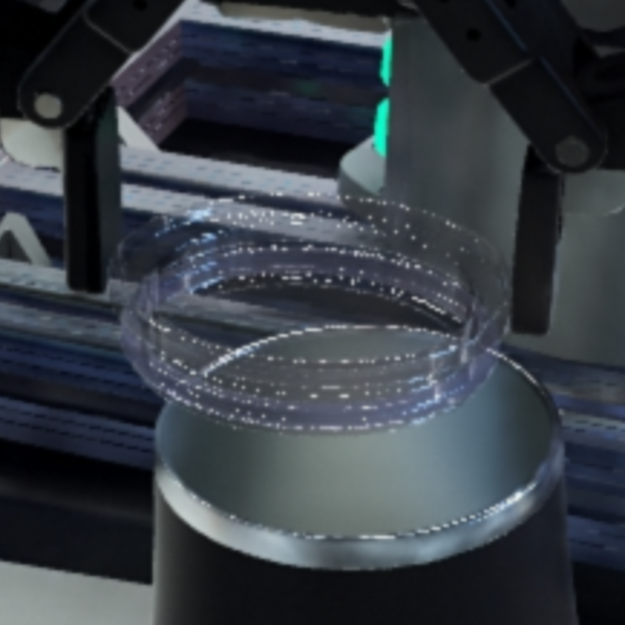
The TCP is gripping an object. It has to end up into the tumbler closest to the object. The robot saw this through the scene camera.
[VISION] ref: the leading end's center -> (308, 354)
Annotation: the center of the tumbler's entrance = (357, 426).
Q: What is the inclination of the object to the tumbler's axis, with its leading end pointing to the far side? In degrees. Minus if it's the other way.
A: -5
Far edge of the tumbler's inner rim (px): (352, 327)
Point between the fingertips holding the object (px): (310, 339)
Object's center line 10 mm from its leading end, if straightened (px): (306, 309)
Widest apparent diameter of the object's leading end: 360 px
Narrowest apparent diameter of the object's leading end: 160 px
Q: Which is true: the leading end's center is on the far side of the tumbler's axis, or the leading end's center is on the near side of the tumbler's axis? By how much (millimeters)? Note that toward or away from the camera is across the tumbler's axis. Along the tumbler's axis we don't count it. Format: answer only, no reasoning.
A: 5 mm to the far side
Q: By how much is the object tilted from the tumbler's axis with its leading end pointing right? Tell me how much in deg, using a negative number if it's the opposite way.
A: -5
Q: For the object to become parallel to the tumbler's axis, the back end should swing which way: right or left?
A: Left
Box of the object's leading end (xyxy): [128, 278, 488, 438]
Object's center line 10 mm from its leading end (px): (310, 307)
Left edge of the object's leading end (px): (128, 347)
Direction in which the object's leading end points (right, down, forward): [-0.02, 0.88, 0.47]
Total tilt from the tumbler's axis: 7°
